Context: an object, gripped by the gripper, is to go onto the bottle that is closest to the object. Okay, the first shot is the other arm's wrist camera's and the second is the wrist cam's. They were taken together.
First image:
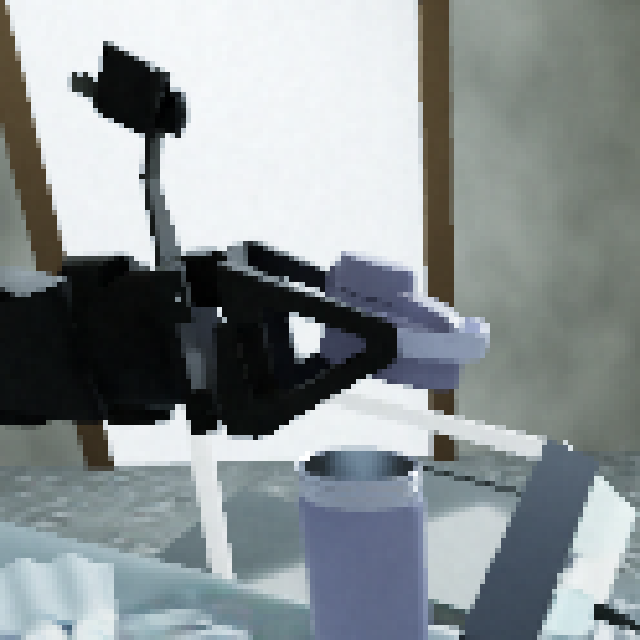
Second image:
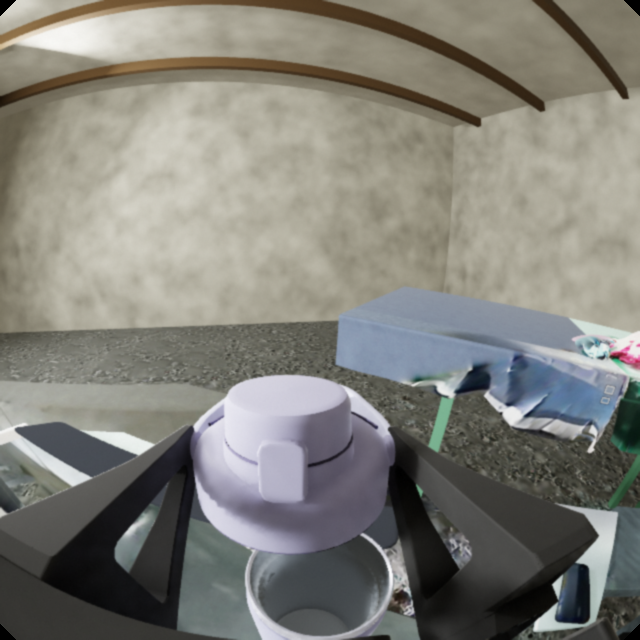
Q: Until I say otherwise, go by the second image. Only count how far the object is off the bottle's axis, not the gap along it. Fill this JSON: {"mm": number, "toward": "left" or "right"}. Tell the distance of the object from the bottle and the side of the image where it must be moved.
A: {"mm": 12.9, "toward": "right"}
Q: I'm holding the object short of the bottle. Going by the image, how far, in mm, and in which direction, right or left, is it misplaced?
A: 12.9 mm, left
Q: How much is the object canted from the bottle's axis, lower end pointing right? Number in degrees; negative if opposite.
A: 2
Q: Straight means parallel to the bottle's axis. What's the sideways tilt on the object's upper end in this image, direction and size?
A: Left, 2°
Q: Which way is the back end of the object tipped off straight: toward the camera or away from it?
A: The back end is tipped away from the camera.
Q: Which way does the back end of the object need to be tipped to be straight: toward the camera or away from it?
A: The back end needs to be tipped toward the camera.
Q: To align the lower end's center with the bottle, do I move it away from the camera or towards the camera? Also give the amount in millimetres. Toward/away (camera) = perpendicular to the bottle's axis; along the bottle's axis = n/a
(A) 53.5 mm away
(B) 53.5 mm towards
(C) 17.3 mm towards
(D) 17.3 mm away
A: C
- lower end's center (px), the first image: (390, 370)
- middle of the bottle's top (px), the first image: (359, 463)
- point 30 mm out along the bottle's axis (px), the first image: (354, 398)
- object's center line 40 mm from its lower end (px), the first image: (400, 276)
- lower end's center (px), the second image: (292, 487)
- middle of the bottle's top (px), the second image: (320, 574)
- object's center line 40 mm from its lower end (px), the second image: (289, 391)
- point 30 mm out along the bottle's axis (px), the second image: (324, 541)
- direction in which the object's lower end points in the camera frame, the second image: [-0.01, 0.99, 0.11]
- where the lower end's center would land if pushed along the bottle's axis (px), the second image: (292, 542)
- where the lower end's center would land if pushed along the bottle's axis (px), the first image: (395, 458)
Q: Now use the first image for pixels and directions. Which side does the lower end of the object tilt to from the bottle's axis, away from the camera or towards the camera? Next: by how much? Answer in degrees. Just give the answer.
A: towards, 1°
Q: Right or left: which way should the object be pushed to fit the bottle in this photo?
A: It should be pushed to the left.
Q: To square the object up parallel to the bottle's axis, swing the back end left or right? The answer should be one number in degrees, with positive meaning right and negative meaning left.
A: -10
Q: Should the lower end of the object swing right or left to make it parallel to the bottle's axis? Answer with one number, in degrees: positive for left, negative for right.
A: -10
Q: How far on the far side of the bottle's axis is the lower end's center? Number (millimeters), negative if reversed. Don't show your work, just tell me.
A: 10.2
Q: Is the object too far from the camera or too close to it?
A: Too far from the camera, by 10.2 mm.
